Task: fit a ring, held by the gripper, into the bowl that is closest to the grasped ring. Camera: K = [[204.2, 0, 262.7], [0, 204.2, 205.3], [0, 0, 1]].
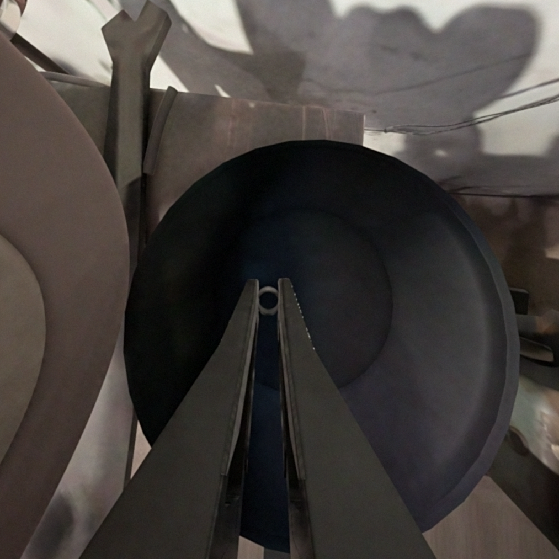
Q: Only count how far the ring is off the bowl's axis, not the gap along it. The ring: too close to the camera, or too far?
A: Too close
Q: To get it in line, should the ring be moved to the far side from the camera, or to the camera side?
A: To the far side from the camera, 19.8 mm.
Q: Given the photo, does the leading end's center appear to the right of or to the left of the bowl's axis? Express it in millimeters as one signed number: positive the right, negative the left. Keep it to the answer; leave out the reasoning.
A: -19.0
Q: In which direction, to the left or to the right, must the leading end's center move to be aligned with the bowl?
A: Right
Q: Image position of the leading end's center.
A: (268, 298)
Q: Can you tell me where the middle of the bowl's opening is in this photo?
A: (317, 327)
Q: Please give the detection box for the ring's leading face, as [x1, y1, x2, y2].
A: [256, 286, 280, 311]
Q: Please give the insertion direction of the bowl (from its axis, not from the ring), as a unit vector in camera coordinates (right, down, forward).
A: [0.02, 0.11, 0.99]
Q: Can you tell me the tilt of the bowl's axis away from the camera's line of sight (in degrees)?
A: 27°
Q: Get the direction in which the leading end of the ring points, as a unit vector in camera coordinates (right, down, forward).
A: [0.04, 0.09, 0.99]
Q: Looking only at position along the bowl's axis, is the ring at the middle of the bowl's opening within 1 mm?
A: Yes
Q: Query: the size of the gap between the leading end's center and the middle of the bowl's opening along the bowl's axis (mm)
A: 0.6 mm
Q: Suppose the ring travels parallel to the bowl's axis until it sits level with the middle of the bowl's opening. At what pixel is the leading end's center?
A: (268, 298)
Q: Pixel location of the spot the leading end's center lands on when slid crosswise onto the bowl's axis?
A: (317, 328)
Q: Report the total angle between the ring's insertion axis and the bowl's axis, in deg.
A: 1°
